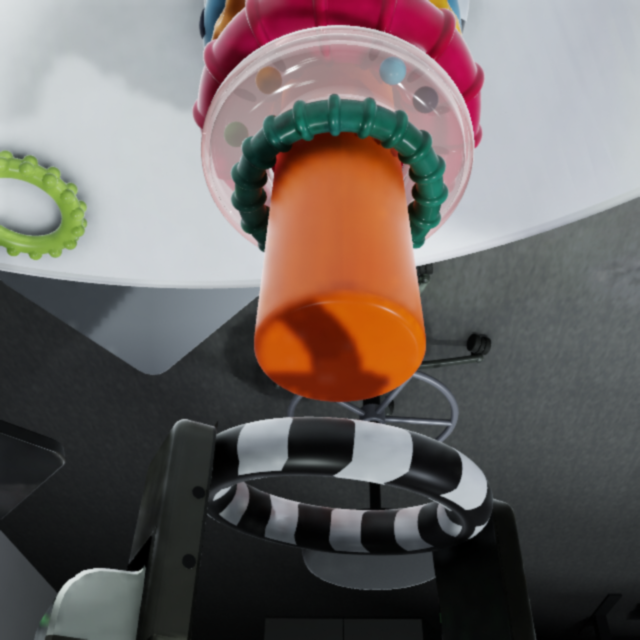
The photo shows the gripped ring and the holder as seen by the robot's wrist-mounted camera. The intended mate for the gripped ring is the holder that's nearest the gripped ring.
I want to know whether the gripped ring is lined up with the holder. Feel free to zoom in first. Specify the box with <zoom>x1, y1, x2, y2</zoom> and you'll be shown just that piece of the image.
<zoom>110, 210, 500, 600</zoom>
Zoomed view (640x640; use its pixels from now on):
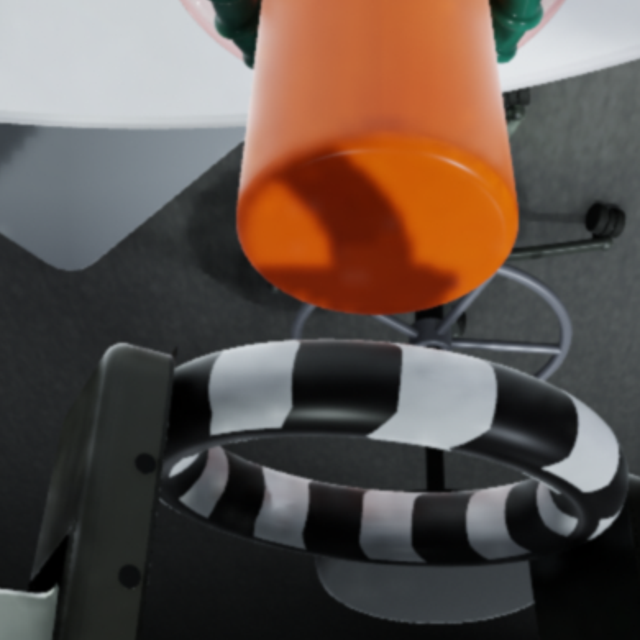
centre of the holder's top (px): (376, 244)
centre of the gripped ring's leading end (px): (376, 426)
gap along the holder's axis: 29 mm
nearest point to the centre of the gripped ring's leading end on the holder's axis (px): (378, 429)
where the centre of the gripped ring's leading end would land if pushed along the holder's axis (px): (374, 241)
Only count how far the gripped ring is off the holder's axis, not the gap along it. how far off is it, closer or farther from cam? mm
closer, 1 mm
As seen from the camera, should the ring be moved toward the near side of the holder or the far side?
far
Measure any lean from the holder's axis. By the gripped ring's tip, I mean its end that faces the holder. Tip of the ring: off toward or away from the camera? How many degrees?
Toward, 10°
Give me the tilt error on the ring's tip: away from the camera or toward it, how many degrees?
Toward the camera, 10°
